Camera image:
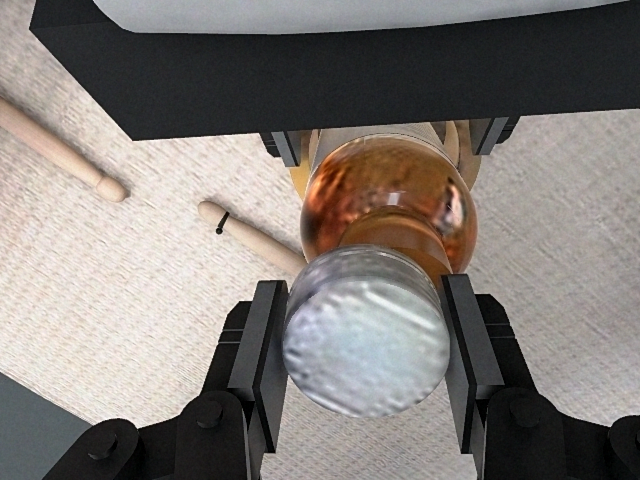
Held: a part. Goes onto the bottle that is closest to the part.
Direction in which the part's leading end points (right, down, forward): [0.08, -0.39, 0.92]

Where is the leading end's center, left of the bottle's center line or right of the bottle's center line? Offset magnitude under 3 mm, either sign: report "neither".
Left

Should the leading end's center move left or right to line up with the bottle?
Right
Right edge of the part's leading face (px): (440, 311)
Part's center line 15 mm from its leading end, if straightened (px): (361, 349)
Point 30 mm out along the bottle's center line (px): (401, 378)
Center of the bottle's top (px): (395, 301)
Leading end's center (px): (362, 312)

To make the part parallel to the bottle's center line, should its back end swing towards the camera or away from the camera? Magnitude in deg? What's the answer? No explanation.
Away, 4 deg
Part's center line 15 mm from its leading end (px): (362, 345)
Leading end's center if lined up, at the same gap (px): (396, 313)
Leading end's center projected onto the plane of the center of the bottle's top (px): (362, 300)
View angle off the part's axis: 32 deg
